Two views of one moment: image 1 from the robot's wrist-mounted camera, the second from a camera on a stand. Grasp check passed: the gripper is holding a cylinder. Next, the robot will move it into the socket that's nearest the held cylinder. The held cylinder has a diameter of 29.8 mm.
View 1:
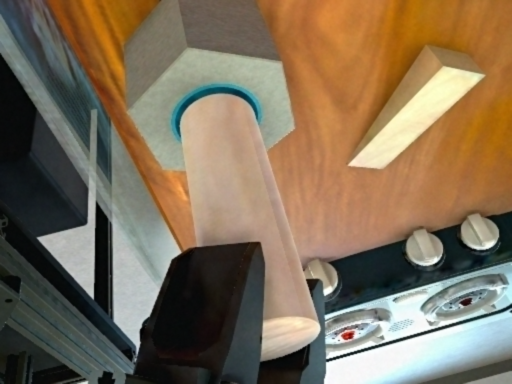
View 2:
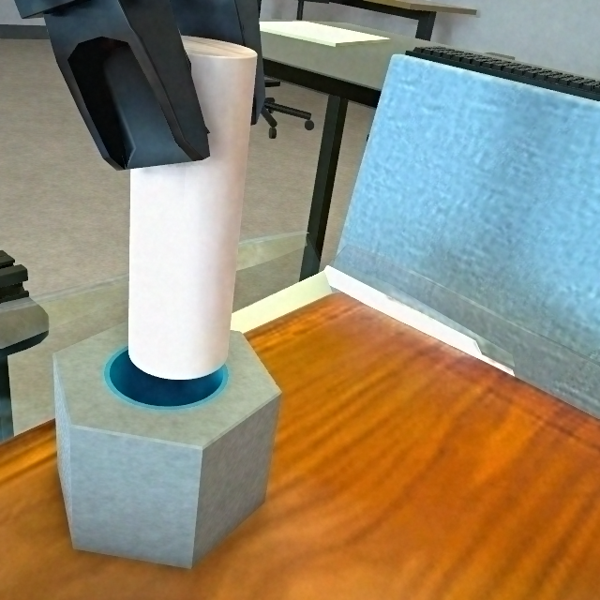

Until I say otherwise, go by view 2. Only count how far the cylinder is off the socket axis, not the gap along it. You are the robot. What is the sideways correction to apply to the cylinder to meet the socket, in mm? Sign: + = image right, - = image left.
-3.0 mm
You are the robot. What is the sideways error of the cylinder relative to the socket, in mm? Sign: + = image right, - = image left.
+3.0 mm
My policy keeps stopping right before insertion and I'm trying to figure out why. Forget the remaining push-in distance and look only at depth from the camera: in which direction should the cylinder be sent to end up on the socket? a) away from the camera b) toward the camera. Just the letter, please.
b
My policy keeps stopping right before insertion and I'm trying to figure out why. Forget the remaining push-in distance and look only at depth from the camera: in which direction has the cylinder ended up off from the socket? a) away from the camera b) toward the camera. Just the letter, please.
a
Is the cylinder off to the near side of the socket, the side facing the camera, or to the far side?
far
